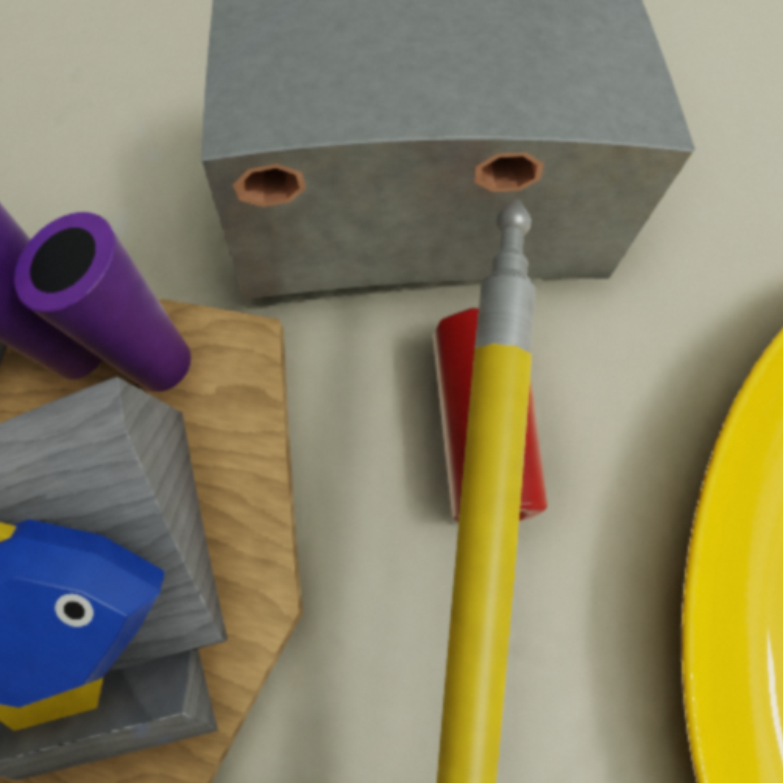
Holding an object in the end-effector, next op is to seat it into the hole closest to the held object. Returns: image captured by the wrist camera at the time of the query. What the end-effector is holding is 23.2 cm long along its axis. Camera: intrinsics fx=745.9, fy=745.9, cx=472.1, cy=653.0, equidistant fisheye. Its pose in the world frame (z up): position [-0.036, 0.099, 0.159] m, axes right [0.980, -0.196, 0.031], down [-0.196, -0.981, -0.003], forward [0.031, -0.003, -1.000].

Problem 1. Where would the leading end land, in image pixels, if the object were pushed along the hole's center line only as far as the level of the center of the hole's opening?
[508, 164]
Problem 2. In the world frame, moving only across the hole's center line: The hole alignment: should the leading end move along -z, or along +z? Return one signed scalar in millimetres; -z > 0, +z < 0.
+2.5
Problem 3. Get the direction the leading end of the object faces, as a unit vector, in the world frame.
[0.28, 0.96, 0.03]
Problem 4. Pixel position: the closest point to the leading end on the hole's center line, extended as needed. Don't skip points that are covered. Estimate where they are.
[515, 208]
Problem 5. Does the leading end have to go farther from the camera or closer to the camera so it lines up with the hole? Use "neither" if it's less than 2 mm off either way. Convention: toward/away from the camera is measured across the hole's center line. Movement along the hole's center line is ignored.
Farther
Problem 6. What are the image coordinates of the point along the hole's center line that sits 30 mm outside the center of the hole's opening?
[533, 313]
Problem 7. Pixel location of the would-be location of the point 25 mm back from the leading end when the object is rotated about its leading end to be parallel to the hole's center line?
[536, 325]
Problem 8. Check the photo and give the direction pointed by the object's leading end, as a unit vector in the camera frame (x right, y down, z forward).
[0.09, -1.00, -0.02]
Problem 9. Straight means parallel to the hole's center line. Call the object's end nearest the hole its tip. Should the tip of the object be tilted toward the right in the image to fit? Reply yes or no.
no
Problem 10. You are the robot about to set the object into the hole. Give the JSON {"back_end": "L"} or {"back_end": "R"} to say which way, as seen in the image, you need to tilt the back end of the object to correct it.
{"back_end": "R"}
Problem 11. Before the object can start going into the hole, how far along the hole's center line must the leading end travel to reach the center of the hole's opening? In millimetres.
8.3 mm
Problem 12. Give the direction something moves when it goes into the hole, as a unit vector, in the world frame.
[0.08, 1.00, 0.00]
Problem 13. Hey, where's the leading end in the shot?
[515, 200]
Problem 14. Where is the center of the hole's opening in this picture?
[509, 172]
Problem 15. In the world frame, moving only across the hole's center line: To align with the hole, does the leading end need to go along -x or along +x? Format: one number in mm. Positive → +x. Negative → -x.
+0.2
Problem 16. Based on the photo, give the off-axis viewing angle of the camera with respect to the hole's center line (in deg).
54
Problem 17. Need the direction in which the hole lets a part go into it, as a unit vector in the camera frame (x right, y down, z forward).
[-0.12, -0.99, 0.00]
